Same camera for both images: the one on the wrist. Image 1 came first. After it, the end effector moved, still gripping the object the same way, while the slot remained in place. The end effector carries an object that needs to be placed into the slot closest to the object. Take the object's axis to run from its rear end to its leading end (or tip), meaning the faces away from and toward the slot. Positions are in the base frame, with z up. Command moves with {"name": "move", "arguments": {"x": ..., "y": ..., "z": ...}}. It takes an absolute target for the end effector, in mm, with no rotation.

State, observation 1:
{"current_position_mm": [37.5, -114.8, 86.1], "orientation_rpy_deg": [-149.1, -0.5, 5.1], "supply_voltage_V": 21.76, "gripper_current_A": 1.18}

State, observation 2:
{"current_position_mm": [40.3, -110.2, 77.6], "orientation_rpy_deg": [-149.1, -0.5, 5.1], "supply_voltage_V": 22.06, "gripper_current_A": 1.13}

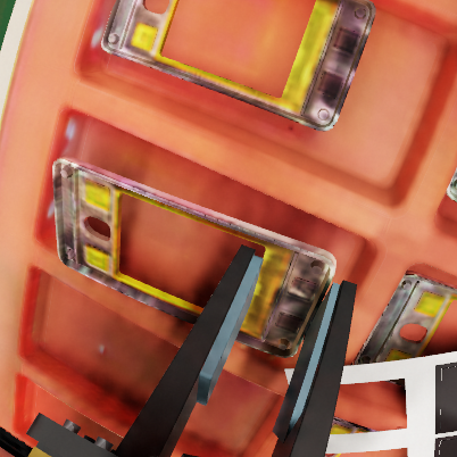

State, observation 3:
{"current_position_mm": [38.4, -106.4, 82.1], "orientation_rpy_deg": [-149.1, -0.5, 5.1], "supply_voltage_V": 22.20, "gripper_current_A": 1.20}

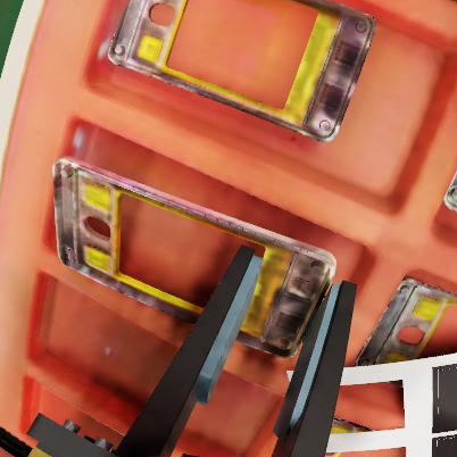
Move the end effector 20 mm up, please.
{"name": "move", "arguments": {"x": 38.4, "y": -106.4, "z": 102.1}}

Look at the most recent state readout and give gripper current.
1.20 A
